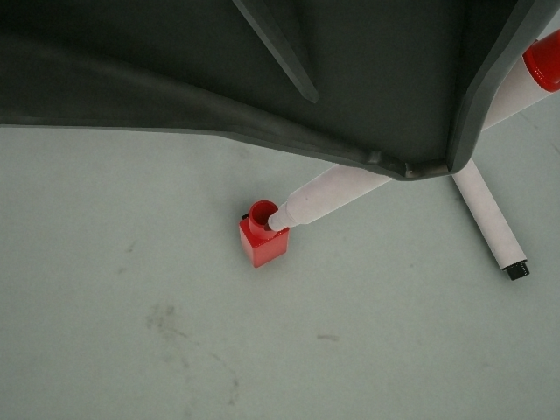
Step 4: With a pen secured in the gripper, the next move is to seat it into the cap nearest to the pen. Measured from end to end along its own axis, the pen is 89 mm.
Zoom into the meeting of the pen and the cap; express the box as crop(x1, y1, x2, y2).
crop(190, 170, 330, 310)
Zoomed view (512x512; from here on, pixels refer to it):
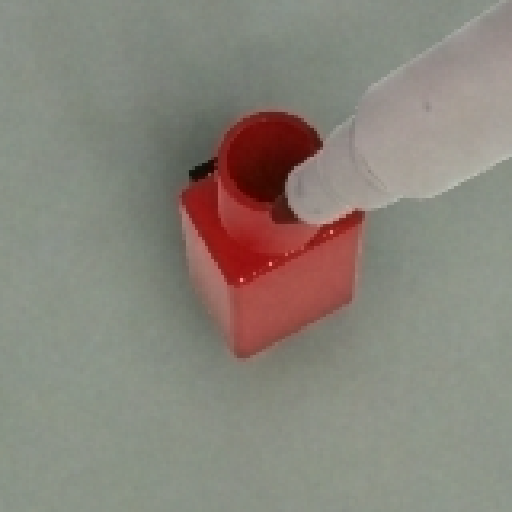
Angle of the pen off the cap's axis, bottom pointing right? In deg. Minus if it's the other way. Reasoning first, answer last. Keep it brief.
Bottom at [278, 215]
20 mm back along its center line: [421, 130]
If it were straight, that would be at [278, 114]
The difference has a component of 144.2 px right
At about 14.32 px/mm, that's 144.2 / 14.32 = 10.1 mm
Its rear end leans asin(10.1 / 20) = 30° that way, so its bottom points left
Final answer: -30
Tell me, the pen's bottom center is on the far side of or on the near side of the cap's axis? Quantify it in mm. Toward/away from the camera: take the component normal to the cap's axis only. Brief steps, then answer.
Bottom at [278, 215], cap at [272, 161]
Gap along the axis ≈ 3.6 mm
Pushed straight in, it lands at [277, 231]
Its miss has a component of 70.2 px to the near side
Scale that way ≈ 11.39 px/mm
Offset = 70.2 / 11.39 = 6.2 mm
Final answer: near side, 6.2 mm
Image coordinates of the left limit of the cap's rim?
[226, 161]
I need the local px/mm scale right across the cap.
12.1
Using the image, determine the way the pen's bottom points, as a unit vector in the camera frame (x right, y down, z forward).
[-0.53, 0.33, 0.78]
